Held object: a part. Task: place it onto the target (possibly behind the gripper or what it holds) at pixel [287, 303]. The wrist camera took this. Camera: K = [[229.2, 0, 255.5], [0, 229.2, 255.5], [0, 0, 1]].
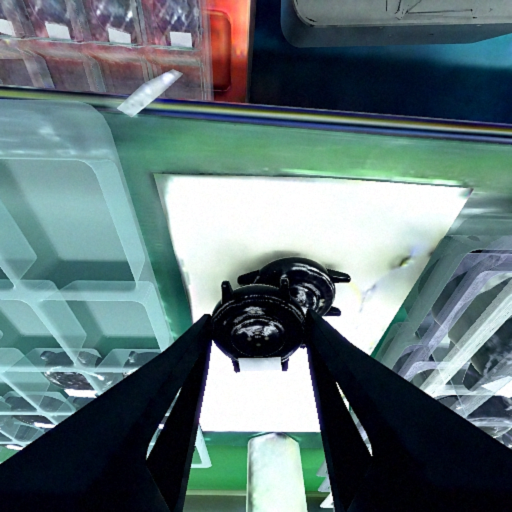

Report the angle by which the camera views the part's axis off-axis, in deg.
43°
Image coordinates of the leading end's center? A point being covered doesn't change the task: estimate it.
[258, 319]
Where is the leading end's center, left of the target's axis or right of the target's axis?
Left
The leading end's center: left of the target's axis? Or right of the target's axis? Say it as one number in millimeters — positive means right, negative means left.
-15
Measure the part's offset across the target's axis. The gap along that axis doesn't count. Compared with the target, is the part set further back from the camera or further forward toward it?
Further back
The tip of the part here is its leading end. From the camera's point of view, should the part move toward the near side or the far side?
Toward the near side.
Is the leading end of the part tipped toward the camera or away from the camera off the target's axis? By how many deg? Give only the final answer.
Away, 7°
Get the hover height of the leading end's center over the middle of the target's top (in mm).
6 mm
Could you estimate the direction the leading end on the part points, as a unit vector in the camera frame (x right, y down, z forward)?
[0.01, -0.46, 0.89]
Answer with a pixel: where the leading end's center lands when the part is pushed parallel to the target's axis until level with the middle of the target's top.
[258, 309]
